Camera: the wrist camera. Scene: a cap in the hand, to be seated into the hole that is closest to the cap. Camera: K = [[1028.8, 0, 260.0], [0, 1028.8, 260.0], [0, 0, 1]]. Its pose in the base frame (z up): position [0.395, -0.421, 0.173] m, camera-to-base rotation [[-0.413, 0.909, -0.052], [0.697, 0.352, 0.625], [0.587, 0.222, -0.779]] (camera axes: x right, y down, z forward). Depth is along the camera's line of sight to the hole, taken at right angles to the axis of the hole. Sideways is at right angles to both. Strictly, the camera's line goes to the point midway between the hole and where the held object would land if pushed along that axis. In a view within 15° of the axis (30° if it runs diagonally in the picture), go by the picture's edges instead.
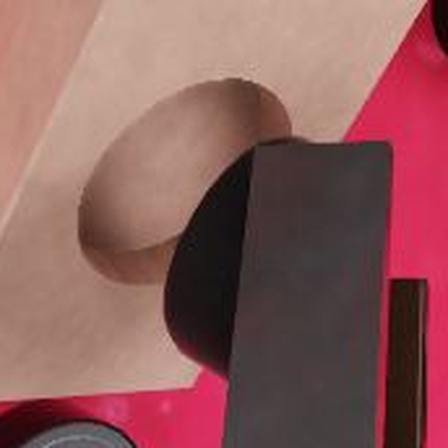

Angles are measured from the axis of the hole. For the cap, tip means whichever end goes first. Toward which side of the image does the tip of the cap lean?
Left
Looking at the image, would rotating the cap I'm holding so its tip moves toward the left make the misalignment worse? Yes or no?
Yes
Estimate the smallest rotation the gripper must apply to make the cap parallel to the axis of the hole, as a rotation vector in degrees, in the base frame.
[10, 13, -8]
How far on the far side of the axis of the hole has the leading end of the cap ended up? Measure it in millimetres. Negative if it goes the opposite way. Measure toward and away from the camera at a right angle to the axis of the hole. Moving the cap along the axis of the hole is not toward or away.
0
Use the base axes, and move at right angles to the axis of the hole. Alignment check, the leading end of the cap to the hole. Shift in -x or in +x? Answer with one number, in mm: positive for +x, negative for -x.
0
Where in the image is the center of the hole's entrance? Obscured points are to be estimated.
[190, 188]
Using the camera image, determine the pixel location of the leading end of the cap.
[241, 244]
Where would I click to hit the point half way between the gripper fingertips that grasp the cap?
[353, 232]
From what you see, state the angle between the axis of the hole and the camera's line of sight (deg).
51°
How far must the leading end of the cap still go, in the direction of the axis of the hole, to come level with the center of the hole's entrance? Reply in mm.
14 mm
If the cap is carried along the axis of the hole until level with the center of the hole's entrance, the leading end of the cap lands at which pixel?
[189, 187]
